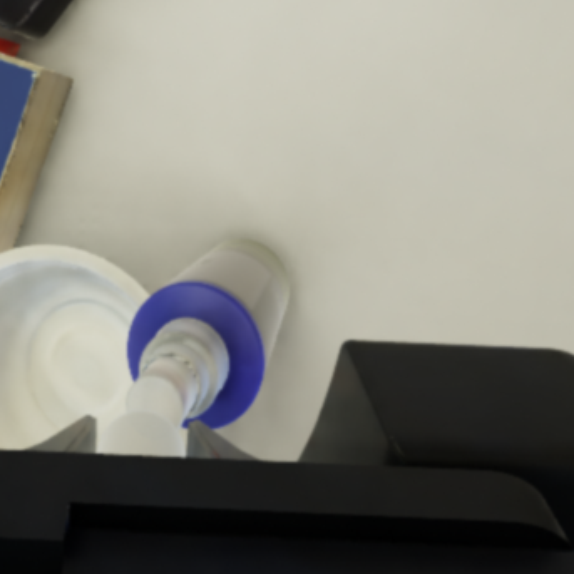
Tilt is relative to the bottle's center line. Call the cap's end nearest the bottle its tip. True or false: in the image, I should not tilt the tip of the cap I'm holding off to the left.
True
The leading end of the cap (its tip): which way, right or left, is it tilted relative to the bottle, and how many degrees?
Left, 16°
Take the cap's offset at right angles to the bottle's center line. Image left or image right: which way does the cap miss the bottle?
Image right
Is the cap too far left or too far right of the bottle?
right
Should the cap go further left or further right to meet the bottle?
left
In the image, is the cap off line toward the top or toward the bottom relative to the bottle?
Toward the bottom
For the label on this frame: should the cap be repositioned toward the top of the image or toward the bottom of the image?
Top
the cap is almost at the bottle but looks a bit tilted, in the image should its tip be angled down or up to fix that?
its tip should be angled up.
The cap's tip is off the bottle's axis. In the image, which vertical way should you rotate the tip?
Up
